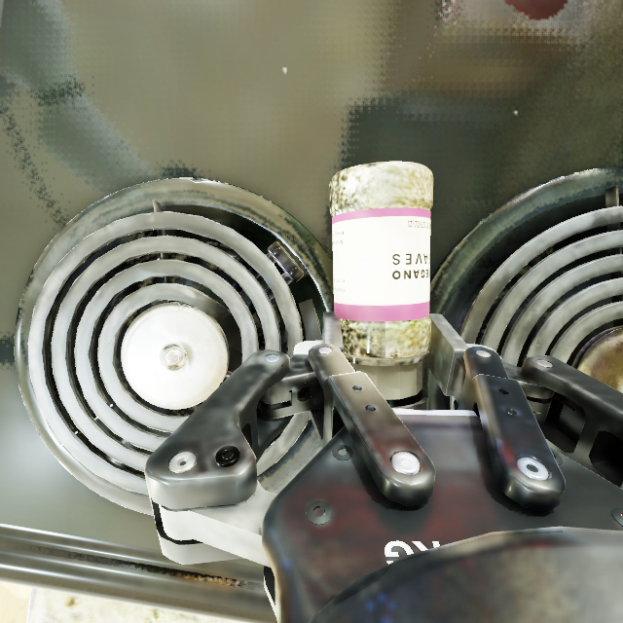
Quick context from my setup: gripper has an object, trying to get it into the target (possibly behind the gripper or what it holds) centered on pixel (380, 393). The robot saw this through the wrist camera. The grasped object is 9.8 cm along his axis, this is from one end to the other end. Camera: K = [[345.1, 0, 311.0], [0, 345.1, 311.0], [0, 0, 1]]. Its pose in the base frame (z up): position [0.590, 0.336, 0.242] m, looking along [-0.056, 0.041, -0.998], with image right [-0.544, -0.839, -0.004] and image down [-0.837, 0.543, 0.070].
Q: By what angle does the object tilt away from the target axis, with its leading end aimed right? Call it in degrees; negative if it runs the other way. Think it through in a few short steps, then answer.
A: Leading end at (381,385)
50 mm back along its center line: (380,282)
If it were straight, that would be at (378,281)
The difference has a component of 1.8 px right
At about 2.16 px/mm, that's 1.8 / 2.16 = 0.8 mm
Its rear end leans asin(0.8 / 50) = 1° that way, so its leading end points left
Answer: -1

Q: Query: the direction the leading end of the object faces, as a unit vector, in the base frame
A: [-0.85, 0.52, -0.06]

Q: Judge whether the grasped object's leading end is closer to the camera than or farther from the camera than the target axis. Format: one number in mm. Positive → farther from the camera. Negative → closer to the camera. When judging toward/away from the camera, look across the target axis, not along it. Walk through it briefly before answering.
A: Leading end at (381,385), target at (380,393)
Gap along the axis ≈ 4.0 mm
Pushed straight in, it lands at (381,393)
Its miss has a component of 0.1 px closer to the camera
Scale that way ≈ 0.62 px/mm
Offset = 0.1 / 0.62 = 0.2 mm
Answer: -0.2

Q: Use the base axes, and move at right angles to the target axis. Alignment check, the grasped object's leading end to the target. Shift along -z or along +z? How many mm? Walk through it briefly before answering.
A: Move right ≈ -0.2 mm, along [-0.50, -0.84, 0.19]
Move farther from the camera ≈ 0.1 mm, along [-0.10, -0.16, -0.98]
z: -0.2 × 0.19 + 0.1 × -0.98 = -0.1 mm
Answer: -z, 0.1 mm
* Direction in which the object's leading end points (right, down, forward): [0.03, 0.99, 0.13]
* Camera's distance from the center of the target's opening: 17.6 cm
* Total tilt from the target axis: 4°
